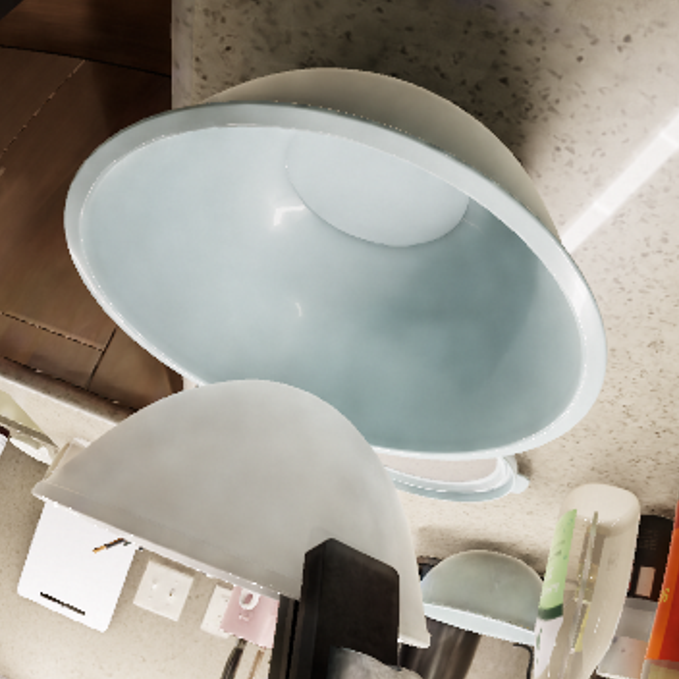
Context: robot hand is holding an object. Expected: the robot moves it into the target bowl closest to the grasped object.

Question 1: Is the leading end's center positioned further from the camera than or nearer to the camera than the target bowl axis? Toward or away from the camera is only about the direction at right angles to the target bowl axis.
Further
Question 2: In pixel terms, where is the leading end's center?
[293, 404]
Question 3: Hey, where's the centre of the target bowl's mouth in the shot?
[317, 335]
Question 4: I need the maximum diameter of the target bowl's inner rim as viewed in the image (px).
519 px
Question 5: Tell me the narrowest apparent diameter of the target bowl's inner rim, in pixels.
276 px
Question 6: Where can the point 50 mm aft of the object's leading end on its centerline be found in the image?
[238, 545]
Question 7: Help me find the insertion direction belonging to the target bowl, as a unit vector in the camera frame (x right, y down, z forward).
[0.34, -0.90, 0.27]
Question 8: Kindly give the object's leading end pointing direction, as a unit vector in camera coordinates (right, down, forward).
[0.35, -0.90, 0.26]
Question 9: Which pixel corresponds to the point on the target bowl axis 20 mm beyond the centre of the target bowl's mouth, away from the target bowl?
[298, 387]
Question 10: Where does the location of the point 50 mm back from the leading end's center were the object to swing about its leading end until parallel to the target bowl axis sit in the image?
[239, 545]
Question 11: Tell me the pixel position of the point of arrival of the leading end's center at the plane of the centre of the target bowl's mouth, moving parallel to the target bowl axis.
[314, 349]
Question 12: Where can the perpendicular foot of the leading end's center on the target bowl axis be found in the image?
[295, 393]
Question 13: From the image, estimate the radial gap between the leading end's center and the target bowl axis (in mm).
9.8 mm
